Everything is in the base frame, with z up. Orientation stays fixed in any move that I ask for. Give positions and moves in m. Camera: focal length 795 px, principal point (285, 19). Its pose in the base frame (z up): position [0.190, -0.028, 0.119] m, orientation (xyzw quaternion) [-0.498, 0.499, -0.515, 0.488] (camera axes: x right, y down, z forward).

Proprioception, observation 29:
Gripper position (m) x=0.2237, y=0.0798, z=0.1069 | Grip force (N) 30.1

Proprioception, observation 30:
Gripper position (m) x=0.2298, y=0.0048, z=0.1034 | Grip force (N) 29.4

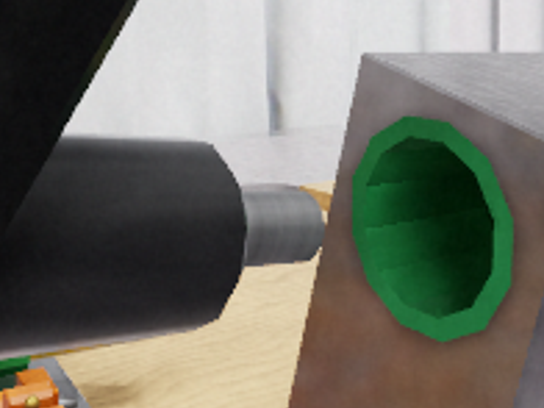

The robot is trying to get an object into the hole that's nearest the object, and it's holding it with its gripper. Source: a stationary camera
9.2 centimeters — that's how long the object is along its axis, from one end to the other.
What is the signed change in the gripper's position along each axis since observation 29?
x=0.0061, y=-0.0750, z=-0.0035
